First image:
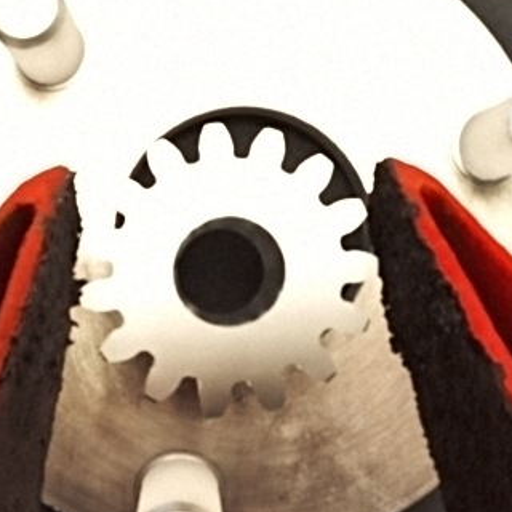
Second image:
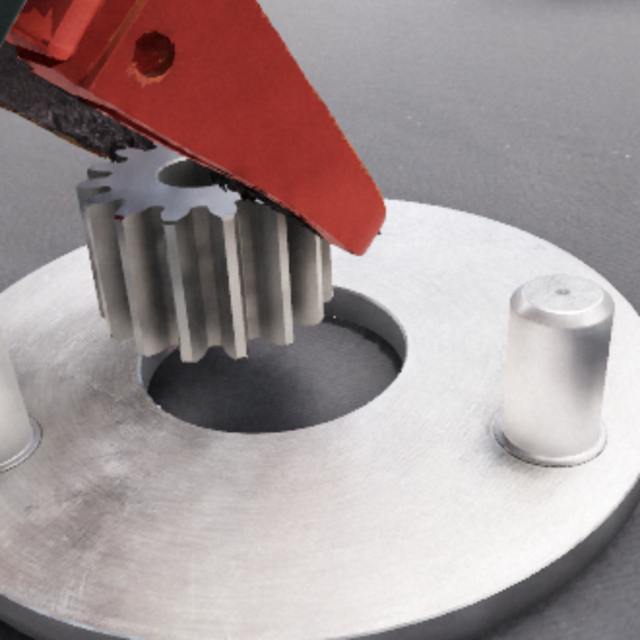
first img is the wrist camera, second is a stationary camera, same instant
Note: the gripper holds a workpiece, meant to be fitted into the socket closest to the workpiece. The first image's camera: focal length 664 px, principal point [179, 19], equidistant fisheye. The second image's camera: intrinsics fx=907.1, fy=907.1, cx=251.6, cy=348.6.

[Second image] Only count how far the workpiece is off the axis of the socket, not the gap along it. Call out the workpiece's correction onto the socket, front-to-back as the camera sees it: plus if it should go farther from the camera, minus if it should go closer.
-0.8 mm
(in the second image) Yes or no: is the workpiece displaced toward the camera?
No
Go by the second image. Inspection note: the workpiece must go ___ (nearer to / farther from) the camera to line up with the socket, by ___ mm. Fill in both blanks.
Nearer to, 0.8 mm
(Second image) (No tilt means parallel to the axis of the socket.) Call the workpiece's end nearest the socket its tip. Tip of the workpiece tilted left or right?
Left
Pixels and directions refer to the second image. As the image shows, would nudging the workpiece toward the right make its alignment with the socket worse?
No
